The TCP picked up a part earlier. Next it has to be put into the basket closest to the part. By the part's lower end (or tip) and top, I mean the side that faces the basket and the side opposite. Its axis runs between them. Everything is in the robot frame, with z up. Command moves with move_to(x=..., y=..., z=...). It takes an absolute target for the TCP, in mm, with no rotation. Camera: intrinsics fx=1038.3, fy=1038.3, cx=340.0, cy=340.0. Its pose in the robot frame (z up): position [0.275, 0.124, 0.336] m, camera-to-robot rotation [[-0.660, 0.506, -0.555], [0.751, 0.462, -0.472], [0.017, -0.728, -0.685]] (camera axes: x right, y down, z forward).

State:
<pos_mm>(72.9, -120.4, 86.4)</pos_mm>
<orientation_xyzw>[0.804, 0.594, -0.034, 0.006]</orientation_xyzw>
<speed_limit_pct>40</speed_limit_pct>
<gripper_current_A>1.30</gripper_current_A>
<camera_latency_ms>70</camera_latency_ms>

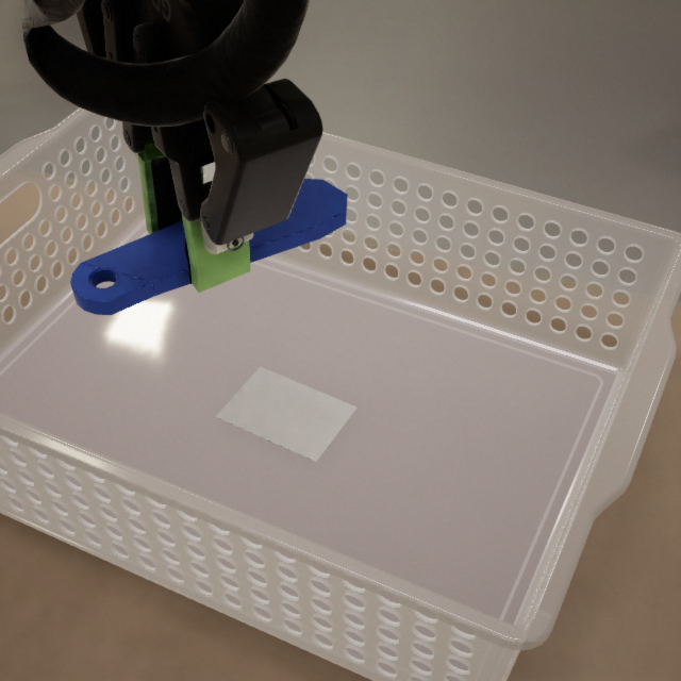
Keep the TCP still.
move_to(x=72.9, y=-120.4, z=86.4)
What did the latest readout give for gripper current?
1.30 A
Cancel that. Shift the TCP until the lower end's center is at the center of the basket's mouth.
move_to(x=63.1, y=-100.8, z=75.9)
